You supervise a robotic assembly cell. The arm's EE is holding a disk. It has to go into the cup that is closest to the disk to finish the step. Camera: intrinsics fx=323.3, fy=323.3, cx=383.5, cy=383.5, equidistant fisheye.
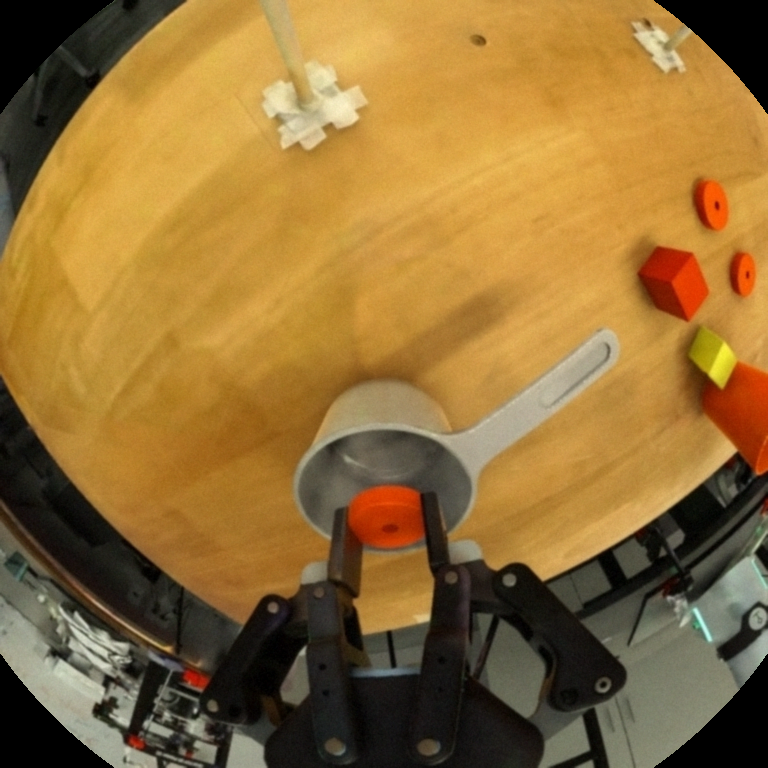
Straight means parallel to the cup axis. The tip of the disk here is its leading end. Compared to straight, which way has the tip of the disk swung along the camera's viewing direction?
Toward the camera
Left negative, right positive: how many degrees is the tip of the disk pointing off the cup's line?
-1.9°
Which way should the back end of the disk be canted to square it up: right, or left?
It should be canted left.
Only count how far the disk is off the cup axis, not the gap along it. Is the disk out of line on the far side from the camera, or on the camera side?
On the far side from the camera, 1 mm.
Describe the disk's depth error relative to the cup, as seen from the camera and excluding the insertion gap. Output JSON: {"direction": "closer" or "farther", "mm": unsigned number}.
{"direction": "farther", "mm": 1}
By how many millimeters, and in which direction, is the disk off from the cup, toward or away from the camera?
1 mm away from the camera
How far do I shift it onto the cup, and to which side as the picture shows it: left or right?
2 mm to the left
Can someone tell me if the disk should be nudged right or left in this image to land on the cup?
It should be nudged left.
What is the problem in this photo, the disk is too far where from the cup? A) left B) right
B
